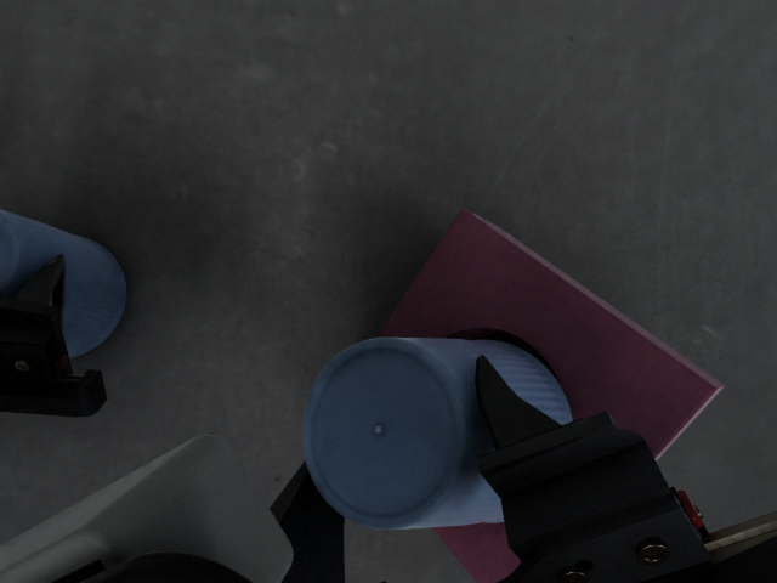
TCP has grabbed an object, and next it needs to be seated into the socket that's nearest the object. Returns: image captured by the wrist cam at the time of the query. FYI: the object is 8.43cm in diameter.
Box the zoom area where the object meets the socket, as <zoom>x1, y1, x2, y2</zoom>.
<zoom>280, 183, 680, 583</zoom>
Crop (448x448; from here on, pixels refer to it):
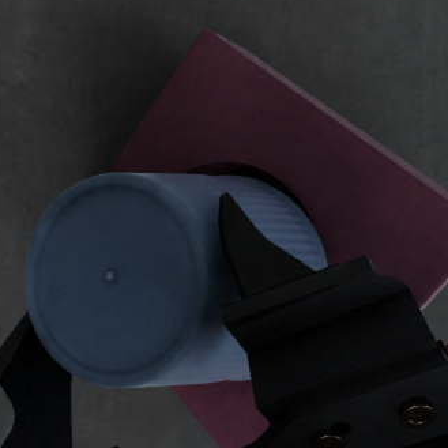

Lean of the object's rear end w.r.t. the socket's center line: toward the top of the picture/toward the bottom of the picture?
up

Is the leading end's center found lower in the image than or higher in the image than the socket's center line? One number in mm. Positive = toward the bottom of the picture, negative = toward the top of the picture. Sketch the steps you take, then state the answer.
Leading end at [226, 273], socket at [224, 259]
Gap along the axis ≈ 7.1 mm
Pushed straight in, it lands at [233, 272]
Its miss has a component of 14.2 px toward the bottom of the picture
Scale that way ≈ 2.36 px/mm
Offset = 14.2 / 2.36 = 6.0 mm
Final answer: 6.0

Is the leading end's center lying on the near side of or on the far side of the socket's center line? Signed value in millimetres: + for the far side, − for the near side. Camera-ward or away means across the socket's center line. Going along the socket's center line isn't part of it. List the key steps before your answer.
Leading end at [226, 273], socket at [224, 259]
Gap along the axis ≈ 7.1 mm
Pushed straight in, it lands at [233, 272]
Its miss has a component of 5.8 px to the near side
Scale that way ≈ 2.08 px/mm
Offset = 5.8 / 2.08 = 2.8 mm
Final answer: -2.8

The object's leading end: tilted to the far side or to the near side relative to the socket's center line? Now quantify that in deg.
far side, 9 degrees

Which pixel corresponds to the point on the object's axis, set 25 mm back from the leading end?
[207, 274]

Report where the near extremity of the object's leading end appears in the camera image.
[326, 256]

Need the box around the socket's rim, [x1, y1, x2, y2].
[142, 162, 322, 362]

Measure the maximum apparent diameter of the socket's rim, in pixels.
203 px

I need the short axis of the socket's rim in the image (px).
178 px

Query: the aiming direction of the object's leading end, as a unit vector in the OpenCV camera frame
[0.45, 0.21, 0.87]
